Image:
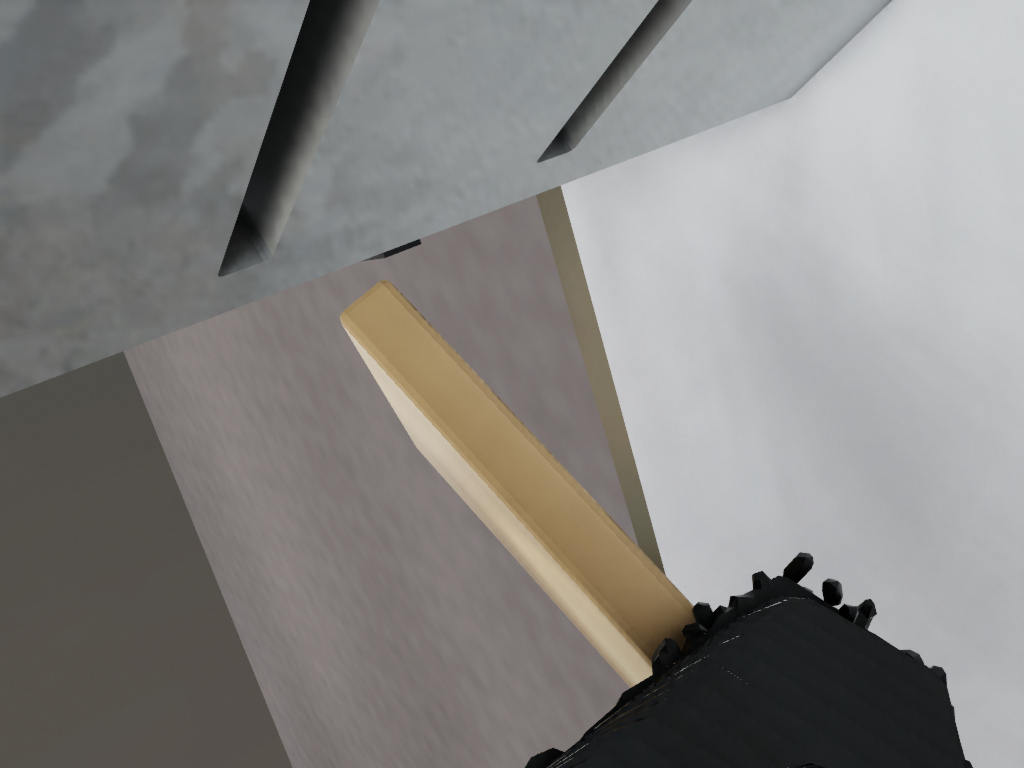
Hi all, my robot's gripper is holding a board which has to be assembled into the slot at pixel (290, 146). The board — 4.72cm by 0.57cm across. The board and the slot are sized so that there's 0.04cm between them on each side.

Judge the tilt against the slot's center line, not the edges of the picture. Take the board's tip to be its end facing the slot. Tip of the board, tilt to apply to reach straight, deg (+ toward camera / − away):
9°

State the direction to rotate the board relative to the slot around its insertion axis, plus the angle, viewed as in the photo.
clockwise, 24°

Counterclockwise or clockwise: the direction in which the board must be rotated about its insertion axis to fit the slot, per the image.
clockwise

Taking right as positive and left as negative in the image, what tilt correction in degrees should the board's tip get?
12°

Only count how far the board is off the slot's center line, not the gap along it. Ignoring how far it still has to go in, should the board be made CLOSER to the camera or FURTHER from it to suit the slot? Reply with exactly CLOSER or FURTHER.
CLOSER

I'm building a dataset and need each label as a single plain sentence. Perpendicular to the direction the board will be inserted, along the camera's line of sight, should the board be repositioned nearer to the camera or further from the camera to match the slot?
It should be repositioned nearer to the camera.
